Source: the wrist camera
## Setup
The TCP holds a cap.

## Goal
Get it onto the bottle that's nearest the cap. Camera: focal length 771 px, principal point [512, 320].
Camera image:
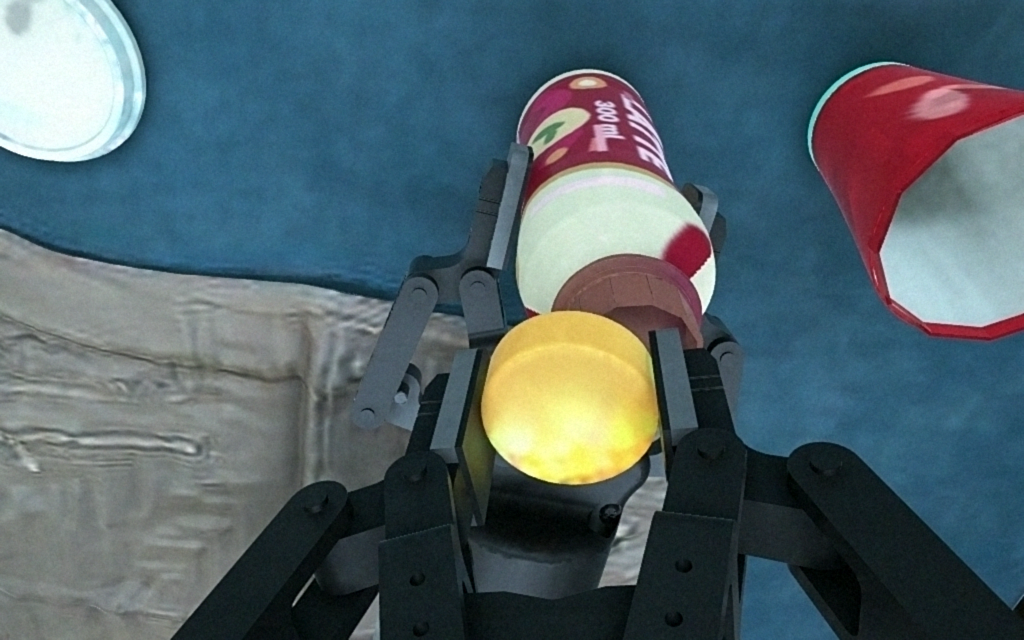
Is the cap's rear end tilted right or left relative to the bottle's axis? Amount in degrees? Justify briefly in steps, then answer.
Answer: Leading end at [572, 376]
10 mm back along its center line: [571, 402]
If it were straight, that would be at [574, 403]
The difference has a component of 3.2 px left
At about 4.49 px/mm, that's 3.2 / 4.49 = 0.7 mm
Its rear end leans asin(0.7 / 10) = 4° that way, so its leading end points right
=> left, 4 degrees
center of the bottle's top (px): [633, 360]
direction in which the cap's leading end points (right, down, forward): [0.09, -0.52, 0.85]
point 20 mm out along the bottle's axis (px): [644, 414]
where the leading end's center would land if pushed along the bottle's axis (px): [571, 367]
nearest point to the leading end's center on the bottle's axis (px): [635, 369]
